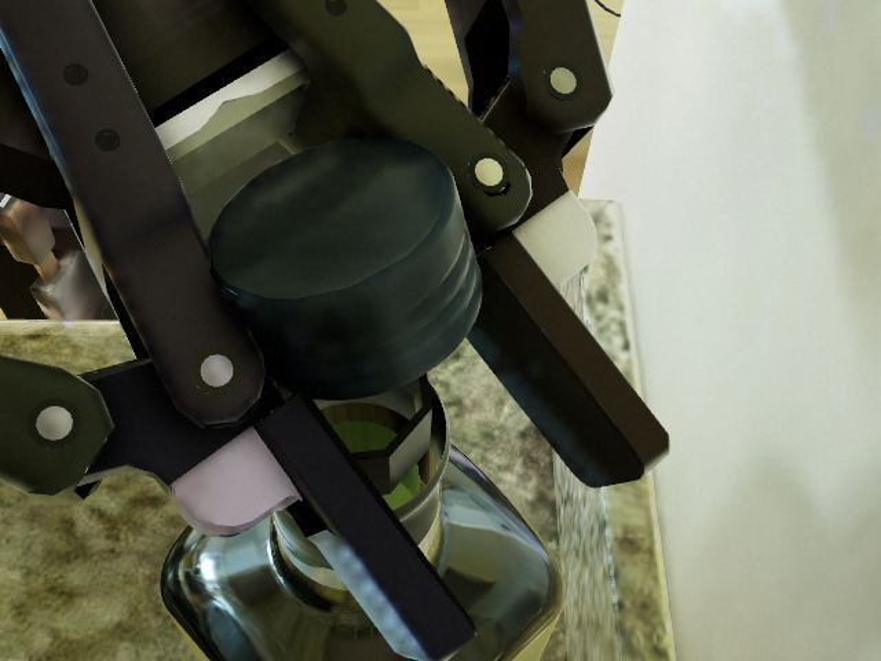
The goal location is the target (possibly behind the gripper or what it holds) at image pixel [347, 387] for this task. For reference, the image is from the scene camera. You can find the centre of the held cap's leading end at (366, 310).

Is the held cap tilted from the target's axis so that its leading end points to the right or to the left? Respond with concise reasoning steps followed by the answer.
Leading end at (366, 310)
10 mm back along its center line: (344, 255)
If it were straight, that would be at (364, 267)
The difference has a component of 19.5 px to the left
At about 7.84 px/mm, that's 19.5 / 7.84 = 2.5 mm
Its top leans asin(2.5 / 10) = 14° that way, so its leading end points to the right
Answer: right
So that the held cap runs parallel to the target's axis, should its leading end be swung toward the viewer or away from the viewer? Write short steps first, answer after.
Leading end at (366, 310)
10 mm back along its center line: (344, 255)
If it were straight, that would be at (364, 267)
The difference has a component of 16.0 px away from the viewer
At about 6.37 px/mm, that's 16.0 / 6.37 = 2.5 mm
Its top leans asin(2.5 / 10) = 14° that way, so its leading end points toward the viewer
Answer: away
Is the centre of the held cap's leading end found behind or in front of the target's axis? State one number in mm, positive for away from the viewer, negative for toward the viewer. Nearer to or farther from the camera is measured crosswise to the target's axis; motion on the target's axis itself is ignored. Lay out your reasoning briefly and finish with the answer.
Leading end at (366, 310), target at (347, 387)
Gap along the axis ≈ 22.8 mm
Pushed straight on, it lands at (370, 390)
Its miss has a component of 4.6 px toward the viewer
Scale that way ≈ 5.7 px/mm
Offset = 4.6 / 5.7 = 0.8 mm
Answer: -0.8
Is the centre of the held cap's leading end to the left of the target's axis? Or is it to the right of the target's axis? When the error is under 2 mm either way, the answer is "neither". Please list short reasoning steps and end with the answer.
Leading end at (366, 310), target at (347, 387)
Gap along the axis ≈ 22.8 mm
Pushed straight on, it lands at (370, 390)
Its miss has a component of 22.6 px to the right
Scale that way ≈ 6.51 px/mm
Offset = 22.6 / 6.51 = 3.5 mm
Answer: right
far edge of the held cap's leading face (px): (368, 234)
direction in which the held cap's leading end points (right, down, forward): [0.24, 0.69, 0.68]
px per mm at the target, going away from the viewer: 5.7
